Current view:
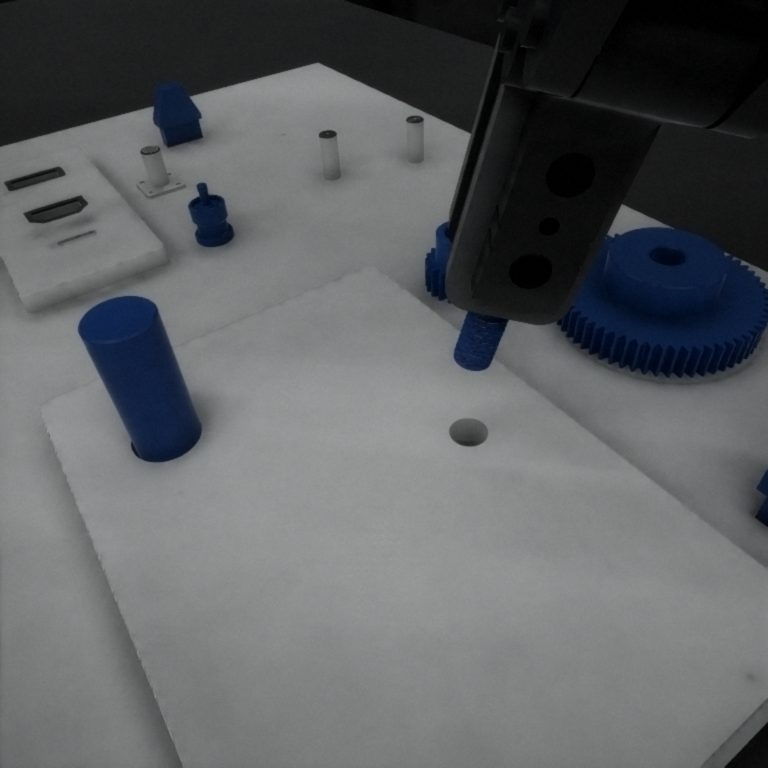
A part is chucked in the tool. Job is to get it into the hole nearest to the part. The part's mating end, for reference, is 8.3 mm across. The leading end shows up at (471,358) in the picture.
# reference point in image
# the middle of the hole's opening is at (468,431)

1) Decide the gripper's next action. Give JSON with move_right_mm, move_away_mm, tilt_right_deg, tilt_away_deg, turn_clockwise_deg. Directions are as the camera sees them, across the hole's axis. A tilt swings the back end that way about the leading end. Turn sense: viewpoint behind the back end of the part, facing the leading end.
{"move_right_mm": 0.2, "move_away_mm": 0.0, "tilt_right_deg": -12, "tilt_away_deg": -1, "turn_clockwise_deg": 0}
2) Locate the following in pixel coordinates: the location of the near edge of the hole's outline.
(467,445)
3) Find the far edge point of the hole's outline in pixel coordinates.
(469,417)
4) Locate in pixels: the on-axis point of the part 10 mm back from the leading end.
(484,321)
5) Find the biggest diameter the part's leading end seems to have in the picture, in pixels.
39
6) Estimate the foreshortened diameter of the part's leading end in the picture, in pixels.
24
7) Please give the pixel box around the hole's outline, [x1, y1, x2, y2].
[449, 417, 487, 445]
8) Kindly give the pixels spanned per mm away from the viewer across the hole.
3.1
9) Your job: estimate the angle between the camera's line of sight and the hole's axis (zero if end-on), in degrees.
42
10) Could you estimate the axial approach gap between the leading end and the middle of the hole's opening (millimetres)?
23.1
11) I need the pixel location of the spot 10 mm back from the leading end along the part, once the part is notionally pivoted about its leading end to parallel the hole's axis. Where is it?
(474,320)
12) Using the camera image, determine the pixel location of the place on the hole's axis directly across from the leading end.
(472,358)
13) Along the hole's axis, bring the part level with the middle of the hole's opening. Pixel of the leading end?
(467,431)
